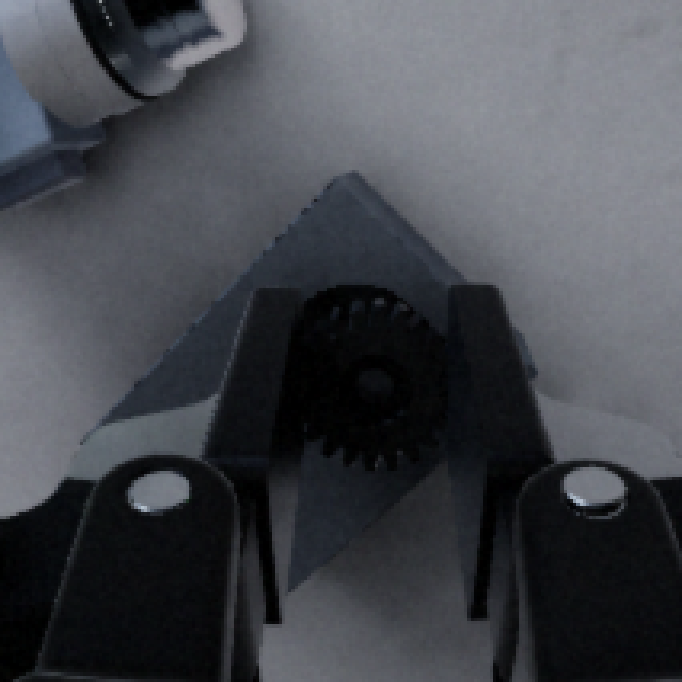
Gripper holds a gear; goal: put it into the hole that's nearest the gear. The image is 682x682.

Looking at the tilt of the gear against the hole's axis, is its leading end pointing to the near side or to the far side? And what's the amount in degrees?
8° to the far side
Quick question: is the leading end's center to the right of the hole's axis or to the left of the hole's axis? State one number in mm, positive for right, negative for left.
3.0
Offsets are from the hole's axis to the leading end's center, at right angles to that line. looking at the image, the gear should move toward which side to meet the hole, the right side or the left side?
the left side
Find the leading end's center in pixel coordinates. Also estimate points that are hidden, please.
[374, 374]
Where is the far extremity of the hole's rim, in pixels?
[333, 431]
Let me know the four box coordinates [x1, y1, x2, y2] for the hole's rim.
[279, 284, 437, 435]
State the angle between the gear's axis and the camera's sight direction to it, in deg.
10
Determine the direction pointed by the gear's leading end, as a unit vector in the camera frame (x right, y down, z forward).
[-0.05, 0.11, 0.99]
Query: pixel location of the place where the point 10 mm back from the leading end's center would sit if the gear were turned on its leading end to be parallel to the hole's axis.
[368, 397]
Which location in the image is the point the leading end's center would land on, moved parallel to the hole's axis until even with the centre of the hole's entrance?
[377, 364]
